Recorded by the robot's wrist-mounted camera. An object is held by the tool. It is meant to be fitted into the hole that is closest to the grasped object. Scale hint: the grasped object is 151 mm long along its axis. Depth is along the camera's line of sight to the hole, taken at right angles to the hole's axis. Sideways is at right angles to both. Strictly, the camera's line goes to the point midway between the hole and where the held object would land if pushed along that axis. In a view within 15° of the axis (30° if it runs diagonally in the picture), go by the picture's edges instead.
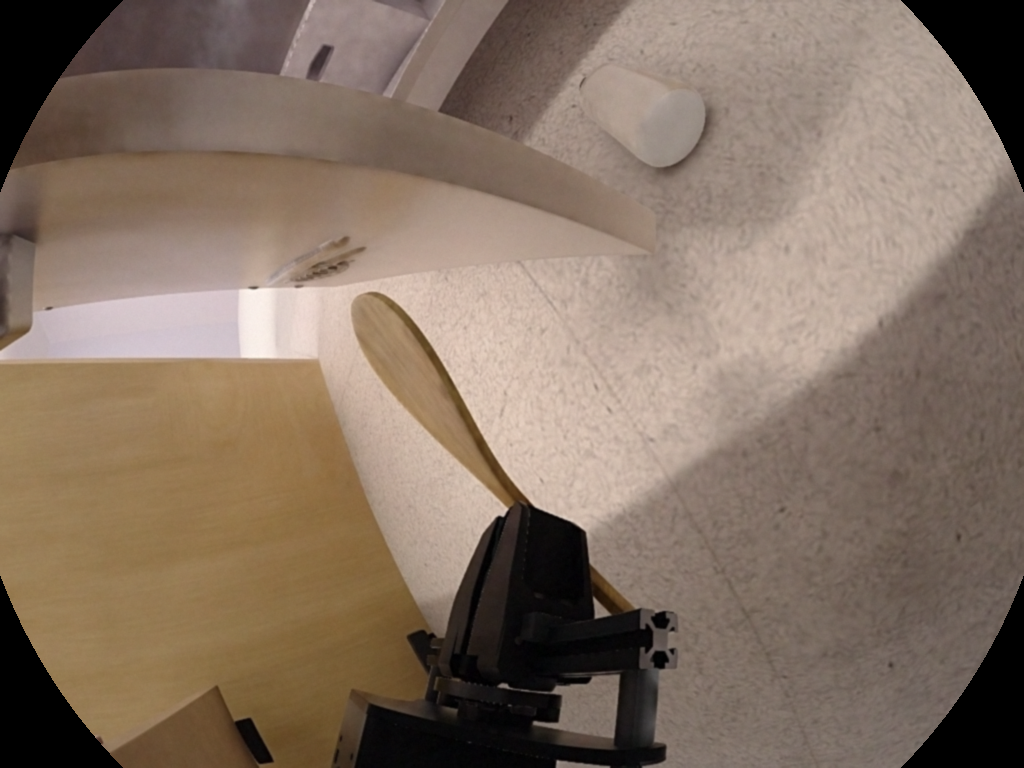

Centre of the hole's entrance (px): (317, 67)
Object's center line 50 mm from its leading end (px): (443, 411)
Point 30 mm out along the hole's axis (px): (315, 93)
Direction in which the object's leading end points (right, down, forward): [-0.65, -0.75, 0.11]
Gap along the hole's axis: 147.8 mm
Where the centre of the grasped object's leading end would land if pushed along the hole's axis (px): (335, 84)
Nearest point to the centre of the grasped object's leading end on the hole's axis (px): (324, 289)
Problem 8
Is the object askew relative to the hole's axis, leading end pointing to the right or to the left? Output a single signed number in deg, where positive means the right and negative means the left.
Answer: -22
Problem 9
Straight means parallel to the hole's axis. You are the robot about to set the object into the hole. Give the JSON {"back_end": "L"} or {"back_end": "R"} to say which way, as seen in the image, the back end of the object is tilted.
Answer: {"back_end": "R"}
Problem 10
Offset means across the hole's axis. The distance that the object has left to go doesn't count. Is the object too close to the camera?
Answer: No.
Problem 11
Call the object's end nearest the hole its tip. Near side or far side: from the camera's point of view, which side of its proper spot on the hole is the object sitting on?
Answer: Far side
